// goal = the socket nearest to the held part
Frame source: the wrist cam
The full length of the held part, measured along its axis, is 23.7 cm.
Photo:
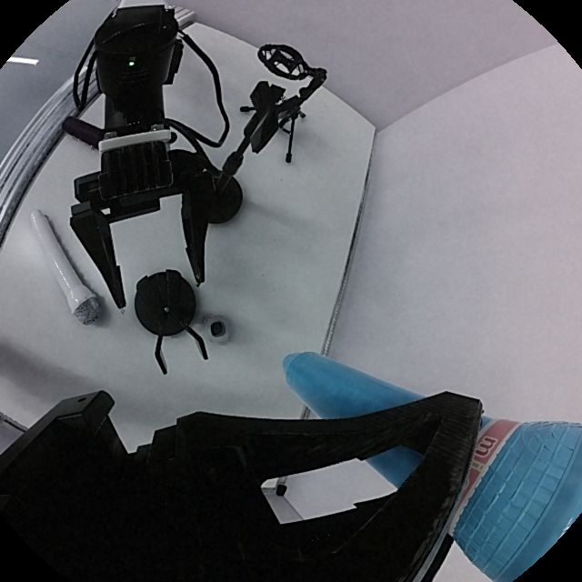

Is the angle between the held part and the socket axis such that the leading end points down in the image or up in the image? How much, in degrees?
1 degree up

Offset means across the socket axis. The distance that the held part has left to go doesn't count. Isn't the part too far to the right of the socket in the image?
Yes

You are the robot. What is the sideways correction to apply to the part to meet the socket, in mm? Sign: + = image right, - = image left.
-10 mm

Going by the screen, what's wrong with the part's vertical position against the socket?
It's low

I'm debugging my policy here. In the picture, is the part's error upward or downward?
Downward

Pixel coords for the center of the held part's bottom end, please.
[291, 362]

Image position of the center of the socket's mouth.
[218, 329]

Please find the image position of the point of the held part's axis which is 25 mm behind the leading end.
[302, 370]

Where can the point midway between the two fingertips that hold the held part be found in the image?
[461, 448]

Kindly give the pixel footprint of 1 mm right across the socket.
0.6

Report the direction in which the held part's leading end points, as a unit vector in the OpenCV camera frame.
[-0.32, 0.04, 0.95]

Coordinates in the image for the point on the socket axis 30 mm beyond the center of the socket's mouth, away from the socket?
[222, 331]

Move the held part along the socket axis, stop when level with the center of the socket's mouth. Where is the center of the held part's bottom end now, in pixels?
[224, 333]

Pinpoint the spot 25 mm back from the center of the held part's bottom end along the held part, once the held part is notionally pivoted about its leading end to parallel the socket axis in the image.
[307, 368]
